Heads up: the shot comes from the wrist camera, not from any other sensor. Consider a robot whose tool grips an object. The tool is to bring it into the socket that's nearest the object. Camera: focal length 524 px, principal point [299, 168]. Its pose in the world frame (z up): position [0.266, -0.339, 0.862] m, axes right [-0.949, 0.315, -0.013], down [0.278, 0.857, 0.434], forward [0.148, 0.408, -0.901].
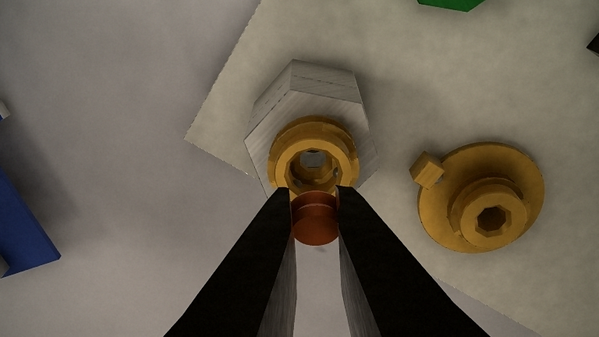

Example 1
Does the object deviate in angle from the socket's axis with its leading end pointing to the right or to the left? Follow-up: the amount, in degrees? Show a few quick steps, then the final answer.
Leading end at [315, 206]
10 mm back along its center line: [316, 242]
If it were straight, that would be at [315, 230]
The difference has a component of 0.6 px to the right
At about 4.9 px/mm, that's 0.6 / 4.9 = 0.1 mm
Its back end leans asin(0.1 / 10) = 1° that way, so its leading end points to the left
Answer: 1° left

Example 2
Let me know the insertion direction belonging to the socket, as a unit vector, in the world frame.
[0.00, 0.00, -1.00]

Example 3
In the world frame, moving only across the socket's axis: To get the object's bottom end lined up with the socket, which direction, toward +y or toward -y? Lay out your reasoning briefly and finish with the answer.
Move to the right ≈ -0.2 mm, along [-0.96, 0.28, 0.00]
Move further from the camera ≈ 2.0 mm, along [0.28, 0.96, 0.00]
y: -0.2 × 0.28 + 2.0 × 0.96 = 1.9 mm
Answer: +y

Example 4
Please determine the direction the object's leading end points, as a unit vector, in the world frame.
[-0.08, -0.30, -0.95]

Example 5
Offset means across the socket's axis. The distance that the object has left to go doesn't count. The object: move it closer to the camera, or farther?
Farther

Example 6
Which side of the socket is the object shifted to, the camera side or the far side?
The camera side, 2.0 mm.

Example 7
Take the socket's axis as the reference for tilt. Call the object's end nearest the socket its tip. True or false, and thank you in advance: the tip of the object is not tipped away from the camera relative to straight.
True

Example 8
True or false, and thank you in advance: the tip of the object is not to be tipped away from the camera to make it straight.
False

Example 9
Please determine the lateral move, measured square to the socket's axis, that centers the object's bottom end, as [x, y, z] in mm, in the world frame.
[0.8, 1.8, 0.0]
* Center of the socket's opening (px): [313, 174]
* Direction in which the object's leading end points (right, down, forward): [-0.01, -0.69, 0.72]
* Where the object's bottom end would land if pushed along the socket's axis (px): [314, 167]
